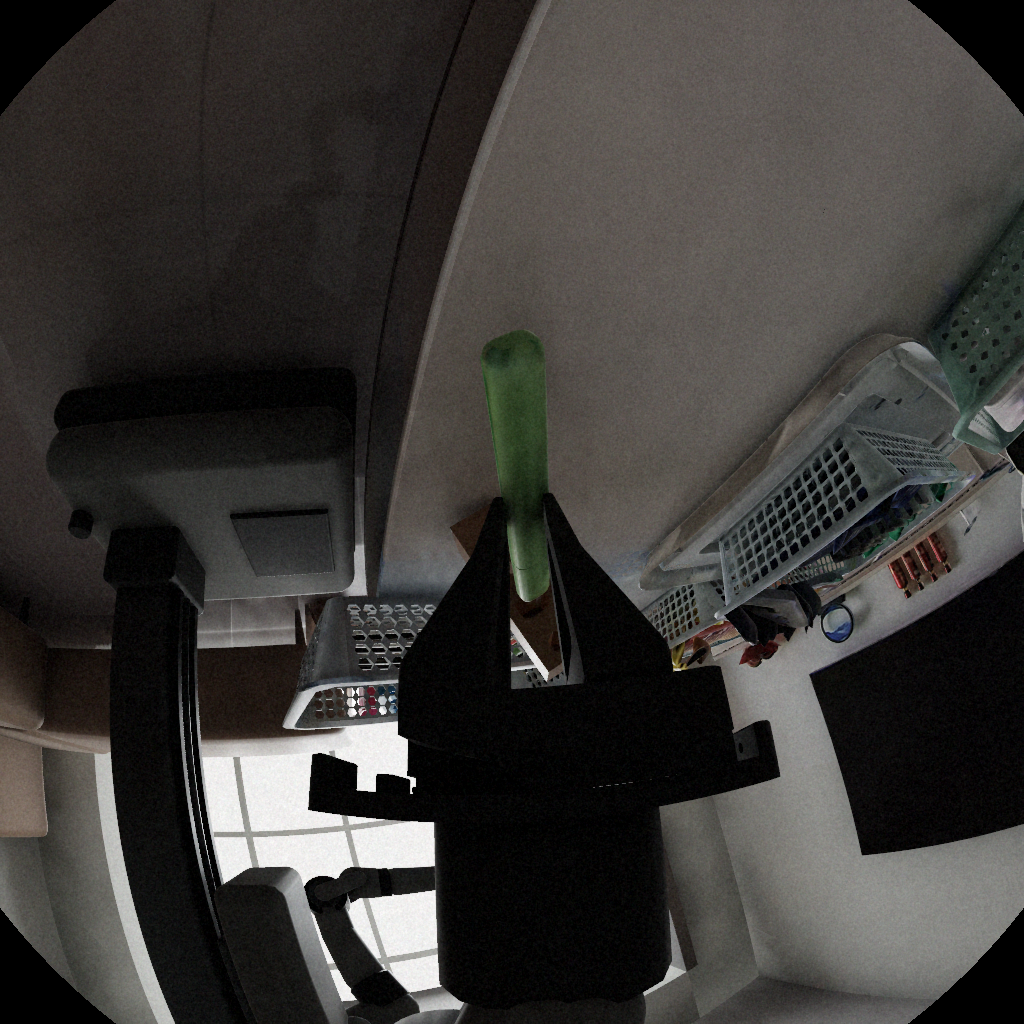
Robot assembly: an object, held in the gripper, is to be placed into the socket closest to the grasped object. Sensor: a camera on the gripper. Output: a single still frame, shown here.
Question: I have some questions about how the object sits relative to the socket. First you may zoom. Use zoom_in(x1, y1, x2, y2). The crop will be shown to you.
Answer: zoom_in(480, 520, 620, 660)
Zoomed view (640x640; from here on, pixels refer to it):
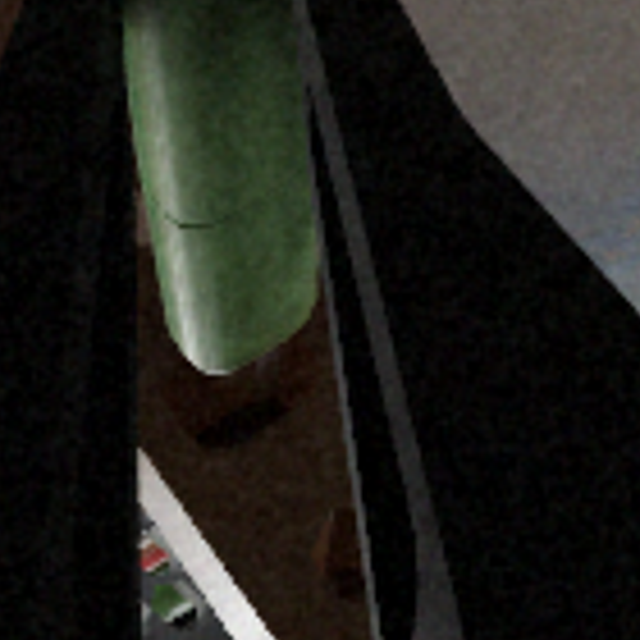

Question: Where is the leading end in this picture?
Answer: [243, 326]

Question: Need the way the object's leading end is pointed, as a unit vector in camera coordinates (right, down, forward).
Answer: [0.07, 0.57, 0.82]

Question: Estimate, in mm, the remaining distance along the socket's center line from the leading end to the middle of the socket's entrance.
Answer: 20 mm

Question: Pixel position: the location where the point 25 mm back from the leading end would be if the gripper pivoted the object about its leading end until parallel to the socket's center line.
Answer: [241, 241]

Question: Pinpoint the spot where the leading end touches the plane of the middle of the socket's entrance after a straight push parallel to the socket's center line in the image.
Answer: [244, 382]

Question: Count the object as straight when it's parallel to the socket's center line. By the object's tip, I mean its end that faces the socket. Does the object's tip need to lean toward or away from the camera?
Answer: It needs to lean away from the camera.

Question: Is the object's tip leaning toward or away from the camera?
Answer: It's leaning toward the camera.

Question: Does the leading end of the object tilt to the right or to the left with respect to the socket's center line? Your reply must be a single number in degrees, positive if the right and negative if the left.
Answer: 1.5
